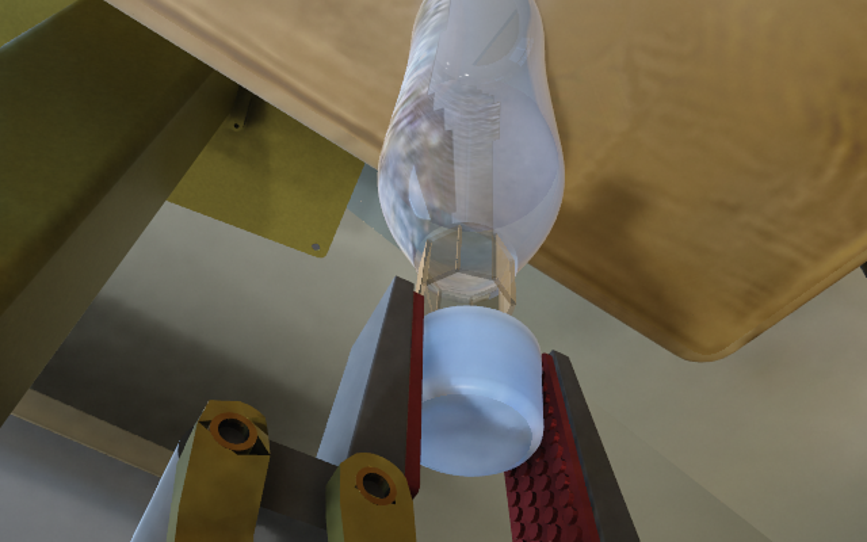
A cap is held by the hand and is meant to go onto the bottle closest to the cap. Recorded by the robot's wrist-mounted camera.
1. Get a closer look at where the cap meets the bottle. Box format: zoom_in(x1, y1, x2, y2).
zoom_in(340, 200, 660, 520)
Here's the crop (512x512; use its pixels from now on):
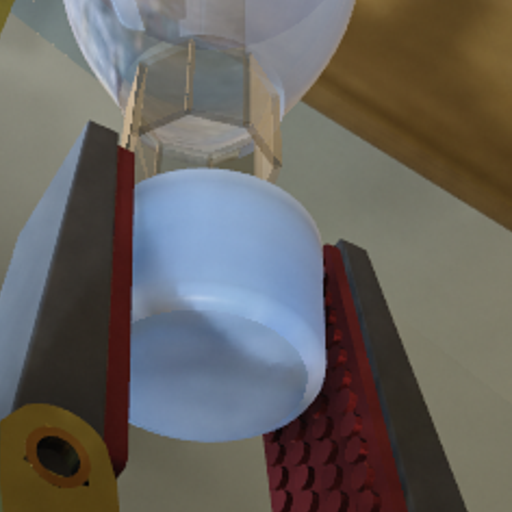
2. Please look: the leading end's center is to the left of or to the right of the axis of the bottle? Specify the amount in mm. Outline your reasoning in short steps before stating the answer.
Leading end at (208, 246), bottle at (198, 173)
Gap along the axis ≈ 20.8 mm
Pushed straight on, it lands at (212, 151)
Its miss has a component of 13.0 px to the right
Scale that way ≈ 6.32 px/mm
Offset = 13.0 / 6.32 = 2.1 mm
Final answer: right, 2.1 mm
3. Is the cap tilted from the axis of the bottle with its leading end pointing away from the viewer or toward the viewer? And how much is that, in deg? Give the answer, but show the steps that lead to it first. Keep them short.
If it were straight, the cap would be seen about 46° from end-on
It's seen about 47° from end-on
Its rear end leans 47 - 46 = 1° away from the viewer, so its leading end points toward the viewer
Final answer: toward, 1°
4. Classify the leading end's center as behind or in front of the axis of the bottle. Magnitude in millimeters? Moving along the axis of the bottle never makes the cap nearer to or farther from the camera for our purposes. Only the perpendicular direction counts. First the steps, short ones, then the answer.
Leading end at (208, 246), bottle at (198, 173)
Gap along the axis ≈ 20.8 mm
Pushed straight on, it lands at (212, 151)
Its miss has a component of 22.7 px toward the viewer
Scale that way ≈ 4.75 px/mm
Offset = 22.7 / 4.75 = 4.8 mm
Final answer: in front, 4.8 mm
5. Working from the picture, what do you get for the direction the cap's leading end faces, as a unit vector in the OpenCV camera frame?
[0.08, -0.63, 0.77]
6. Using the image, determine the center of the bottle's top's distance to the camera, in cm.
16.9 cm
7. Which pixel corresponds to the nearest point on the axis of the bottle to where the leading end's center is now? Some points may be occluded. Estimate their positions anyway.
(192, 269)
